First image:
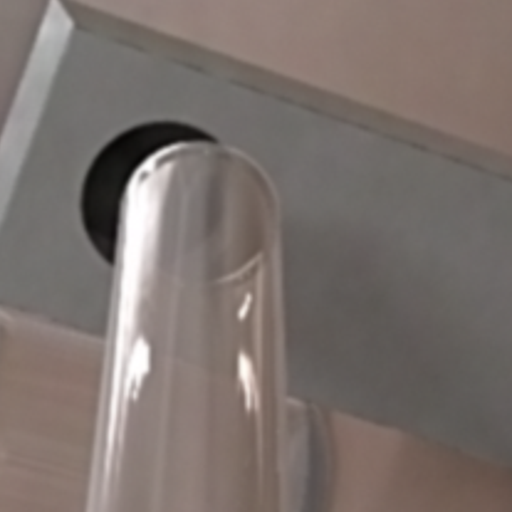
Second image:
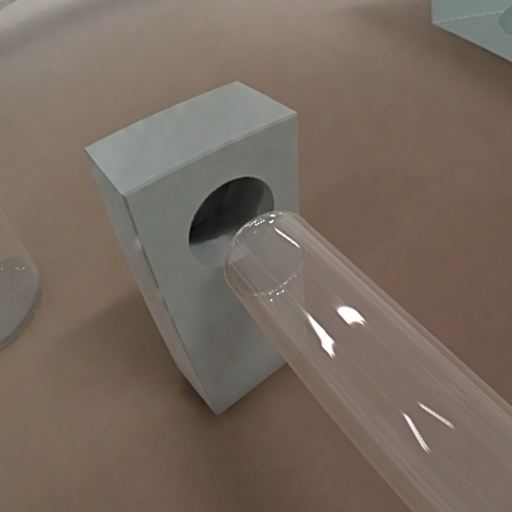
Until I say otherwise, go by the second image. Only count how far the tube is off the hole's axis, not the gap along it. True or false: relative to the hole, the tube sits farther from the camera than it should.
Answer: True
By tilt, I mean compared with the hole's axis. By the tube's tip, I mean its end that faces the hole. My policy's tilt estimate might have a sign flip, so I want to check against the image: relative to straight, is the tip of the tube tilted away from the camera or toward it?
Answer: The tip is tilted away from the camera.
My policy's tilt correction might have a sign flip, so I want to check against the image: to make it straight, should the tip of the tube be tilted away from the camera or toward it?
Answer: The tip should be tilted toward the camera.
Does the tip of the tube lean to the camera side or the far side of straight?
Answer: It leans to the far side, by 11°.
